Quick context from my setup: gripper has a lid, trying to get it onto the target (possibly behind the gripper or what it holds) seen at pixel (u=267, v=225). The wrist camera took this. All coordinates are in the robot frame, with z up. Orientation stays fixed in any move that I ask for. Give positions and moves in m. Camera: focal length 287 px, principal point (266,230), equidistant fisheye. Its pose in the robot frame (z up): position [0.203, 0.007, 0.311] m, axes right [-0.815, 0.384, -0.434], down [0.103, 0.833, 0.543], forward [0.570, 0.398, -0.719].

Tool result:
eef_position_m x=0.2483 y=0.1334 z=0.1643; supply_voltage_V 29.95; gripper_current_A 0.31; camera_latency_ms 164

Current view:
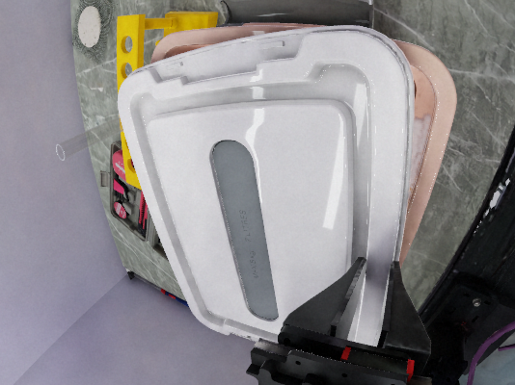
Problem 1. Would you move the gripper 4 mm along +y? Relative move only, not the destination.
x=0.0000 y=0.0040 z=0.0000
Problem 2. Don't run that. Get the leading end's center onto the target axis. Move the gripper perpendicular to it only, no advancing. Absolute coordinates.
x=0.2391 y=0.1265 z=0.1643
